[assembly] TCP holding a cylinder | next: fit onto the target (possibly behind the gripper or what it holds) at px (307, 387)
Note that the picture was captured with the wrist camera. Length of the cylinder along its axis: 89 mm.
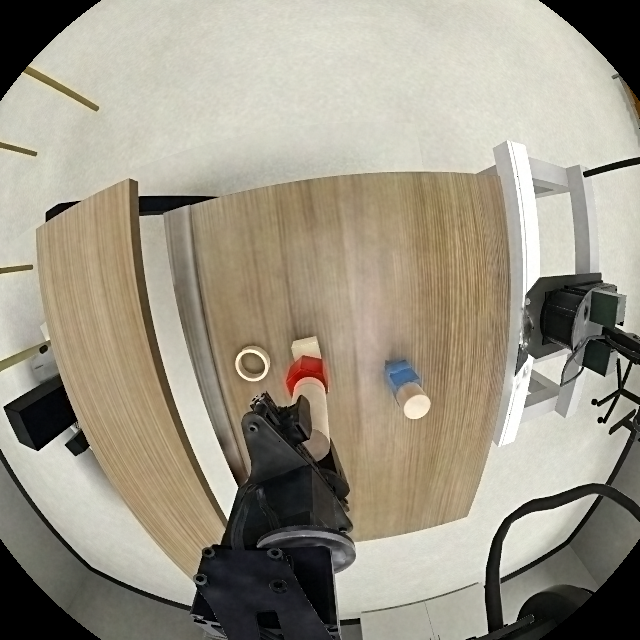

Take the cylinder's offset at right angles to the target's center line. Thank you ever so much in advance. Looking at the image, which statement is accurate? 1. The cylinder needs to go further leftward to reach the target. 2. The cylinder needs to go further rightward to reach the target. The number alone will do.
1
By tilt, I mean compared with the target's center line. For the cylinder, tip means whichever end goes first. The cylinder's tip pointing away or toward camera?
away
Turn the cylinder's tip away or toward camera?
toward
